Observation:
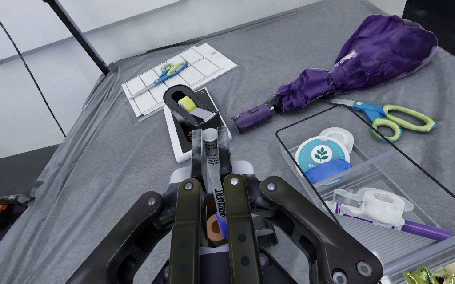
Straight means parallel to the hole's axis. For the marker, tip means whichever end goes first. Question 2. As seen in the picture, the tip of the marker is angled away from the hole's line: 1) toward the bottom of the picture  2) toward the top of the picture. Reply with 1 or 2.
1

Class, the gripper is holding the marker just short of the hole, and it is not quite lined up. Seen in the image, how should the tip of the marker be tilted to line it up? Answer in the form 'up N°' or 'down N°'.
up 2°

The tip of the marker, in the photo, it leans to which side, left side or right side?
left

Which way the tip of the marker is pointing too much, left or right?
It points too much to the left.

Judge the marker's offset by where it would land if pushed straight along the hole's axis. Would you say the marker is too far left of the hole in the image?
No

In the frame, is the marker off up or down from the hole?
down

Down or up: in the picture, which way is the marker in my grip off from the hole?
down

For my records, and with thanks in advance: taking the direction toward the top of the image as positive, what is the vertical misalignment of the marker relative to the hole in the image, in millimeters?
-9 mm
